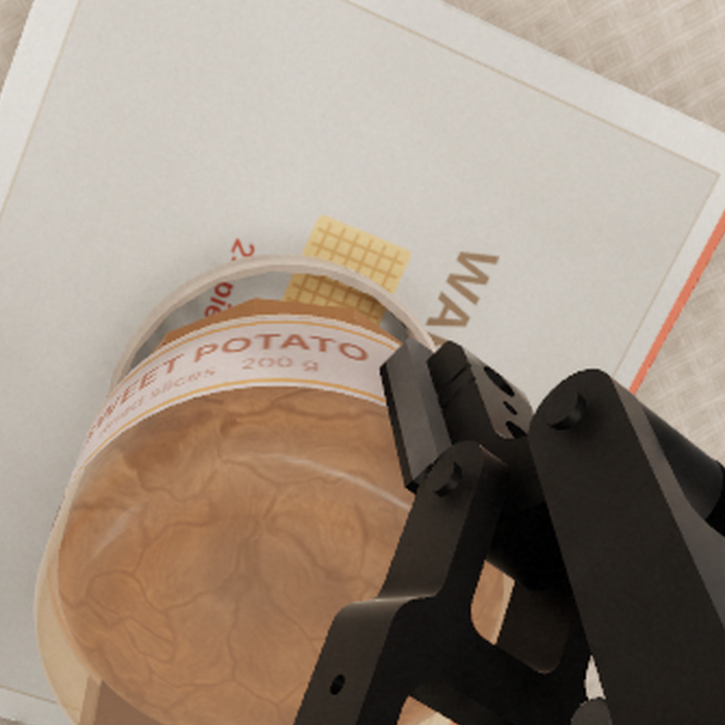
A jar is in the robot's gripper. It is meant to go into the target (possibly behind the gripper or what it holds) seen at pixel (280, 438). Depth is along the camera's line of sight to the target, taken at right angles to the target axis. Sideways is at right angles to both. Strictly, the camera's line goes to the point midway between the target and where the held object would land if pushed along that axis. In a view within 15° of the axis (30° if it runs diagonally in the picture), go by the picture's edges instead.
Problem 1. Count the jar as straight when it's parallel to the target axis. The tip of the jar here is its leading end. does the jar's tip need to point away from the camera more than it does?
yes
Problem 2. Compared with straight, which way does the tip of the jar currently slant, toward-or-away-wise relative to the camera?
Toward the camera
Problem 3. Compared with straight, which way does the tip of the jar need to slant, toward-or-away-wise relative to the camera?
Away from the camera
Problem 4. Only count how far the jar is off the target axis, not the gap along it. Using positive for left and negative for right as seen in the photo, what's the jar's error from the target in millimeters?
+1.0 mm
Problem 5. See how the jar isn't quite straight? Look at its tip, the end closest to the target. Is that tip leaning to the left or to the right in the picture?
Right
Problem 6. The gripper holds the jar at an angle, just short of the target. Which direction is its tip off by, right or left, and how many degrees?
Right, 12 degrees
